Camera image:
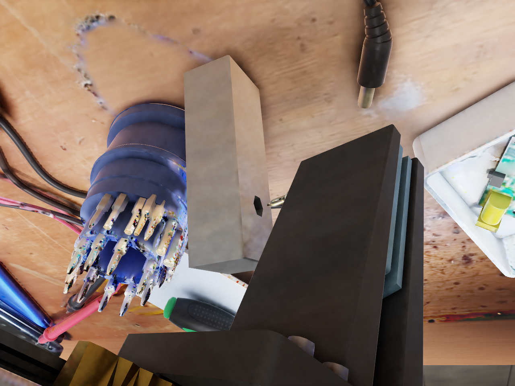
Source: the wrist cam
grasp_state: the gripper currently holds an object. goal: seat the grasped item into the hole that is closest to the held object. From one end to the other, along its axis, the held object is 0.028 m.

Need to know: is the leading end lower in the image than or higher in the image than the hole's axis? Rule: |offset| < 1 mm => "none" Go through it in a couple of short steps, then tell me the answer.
Leading end at [267, 205], hole at [258, 206]
Gap along the axis ≈ 3.0 mm
Pushed straight in, it lands at [259, 207]
Its miss has a component of 1.2 px down in the image
Scale that way ≈ 2.89 px/mm
Offset = 1.2 / 2.89 = 0.4 mm
Answer: none

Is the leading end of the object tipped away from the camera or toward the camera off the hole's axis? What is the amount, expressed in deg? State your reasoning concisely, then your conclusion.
If it were straight, the object would be seen about 69° from end-on
It's seen about 49° from end-on
Its back end leans 69 - 49 = 20° toward the camera, so its leading end points away from the camera
Answer: Away, 20°

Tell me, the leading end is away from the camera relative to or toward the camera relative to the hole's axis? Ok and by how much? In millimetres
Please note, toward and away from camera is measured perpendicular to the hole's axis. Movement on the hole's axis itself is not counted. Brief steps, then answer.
Leading end at [267, 205], hole at [258, 206]
Gap along the axis ≈ 3.0 mm
Pushed straight in, it lands at [259, 207]
Its miss has a component of 1.1 px away from the camera
Scale that way ≈ 1.12 px/mm
Offset = 1.1 / 1.12 = 1.0 mm
Answer: Away, 1.0 mm
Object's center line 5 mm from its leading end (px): [278, 201]
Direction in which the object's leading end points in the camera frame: [-0.69, 0.28, 0.66]
